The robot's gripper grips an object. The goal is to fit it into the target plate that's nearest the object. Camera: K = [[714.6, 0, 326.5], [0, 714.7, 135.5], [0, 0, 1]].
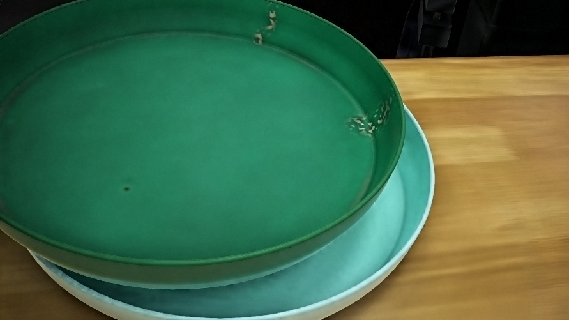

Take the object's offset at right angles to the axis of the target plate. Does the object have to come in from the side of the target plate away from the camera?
Yes
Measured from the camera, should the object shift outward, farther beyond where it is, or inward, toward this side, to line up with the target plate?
Inward
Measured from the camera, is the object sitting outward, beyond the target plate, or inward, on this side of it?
Outward
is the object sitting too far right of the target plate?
no
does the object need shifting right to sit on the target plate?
yes
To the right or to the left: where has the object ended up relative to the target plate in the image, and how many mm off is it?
To the left, 17 mm
